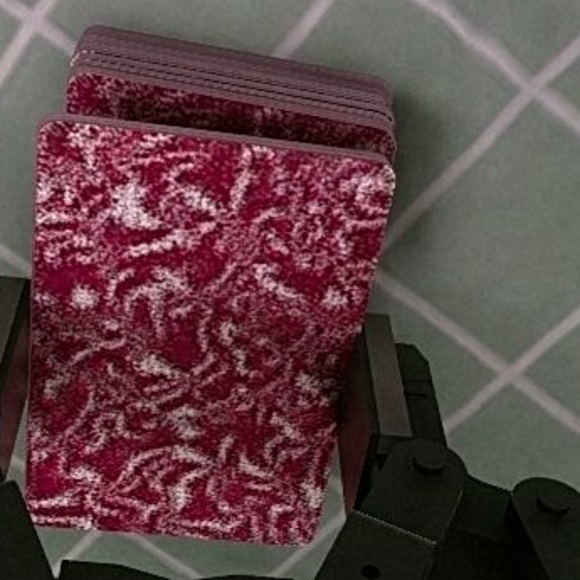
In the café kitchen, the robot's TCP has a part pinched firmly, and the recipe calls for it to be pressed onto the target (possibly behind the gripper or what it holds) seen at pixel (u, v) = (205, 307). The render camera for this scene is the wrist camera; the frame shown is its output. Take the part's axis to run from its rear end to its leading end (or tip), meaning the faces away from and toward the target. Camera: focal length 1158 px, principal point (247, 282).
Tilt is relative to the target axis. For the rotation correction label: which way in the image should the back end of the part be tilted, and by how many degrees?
Left, 8.4°
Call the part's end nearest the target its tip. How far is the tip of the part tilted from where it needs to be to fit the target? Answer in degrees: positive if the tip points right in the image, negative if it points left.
-8.4°
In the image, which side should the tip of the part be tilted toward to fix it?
Right
